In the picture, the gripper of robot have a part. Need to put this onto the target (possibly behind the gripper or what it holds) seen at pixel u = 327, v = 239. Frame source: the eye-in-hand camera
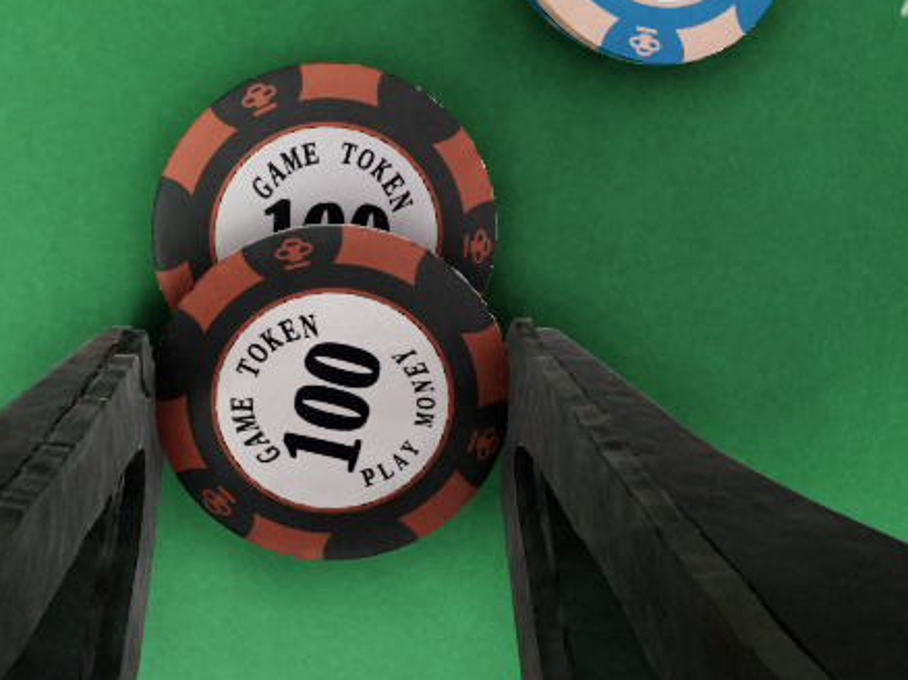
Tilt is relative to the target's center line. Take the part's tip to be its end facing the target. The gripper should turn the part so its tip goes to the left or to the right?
So the tip goes to the left.

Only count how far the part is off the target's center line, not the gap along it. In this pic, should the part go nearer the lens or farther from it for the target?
Nearer

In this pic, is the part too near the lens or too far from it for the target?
Too far

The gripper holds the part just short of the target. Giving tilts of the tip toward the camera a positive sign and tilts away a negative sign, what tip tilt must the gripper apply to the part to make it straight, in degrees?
+6°

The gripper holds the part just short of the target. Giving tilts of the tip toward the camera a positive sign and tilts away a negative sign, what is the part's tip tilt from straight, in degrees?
-6°

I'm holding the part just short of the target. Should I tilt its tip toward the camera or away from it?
Toward the camera.
